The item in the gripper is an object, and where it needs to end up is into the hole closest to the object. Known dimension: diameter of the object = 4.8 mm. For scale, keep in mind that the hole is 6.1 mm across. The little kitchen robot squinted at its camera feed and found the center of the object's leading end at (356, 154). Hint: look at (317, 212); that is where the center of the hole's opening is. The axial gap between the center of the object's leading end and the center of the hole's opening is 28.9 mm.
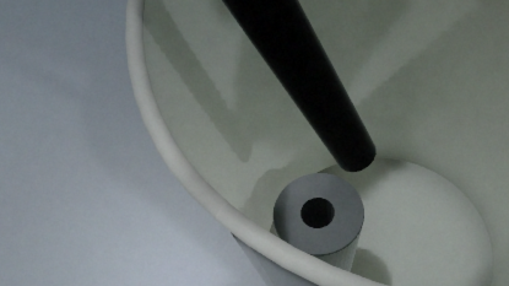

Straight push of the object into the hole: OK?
No. Tilt the object's upper end 19° right, pivoting on its lower end. Shift the object 4.8 mm left and 3.3 mm away from the camera. Then guide it straight in.

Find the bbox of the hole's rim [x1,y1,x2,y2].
[300, 197, 334, 228]

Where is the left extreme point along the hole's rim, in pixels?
(300, 211)

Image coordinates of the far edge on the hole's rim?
(318, 197)

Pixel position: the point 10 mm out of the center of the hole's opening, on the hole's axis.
(317, 190)

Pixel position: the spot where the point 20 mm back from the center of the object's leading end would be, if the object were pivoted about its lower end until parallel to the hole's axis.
(374, 45)

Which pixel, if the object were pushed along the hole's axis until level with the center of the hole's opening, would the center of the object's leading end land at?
(343, 231)
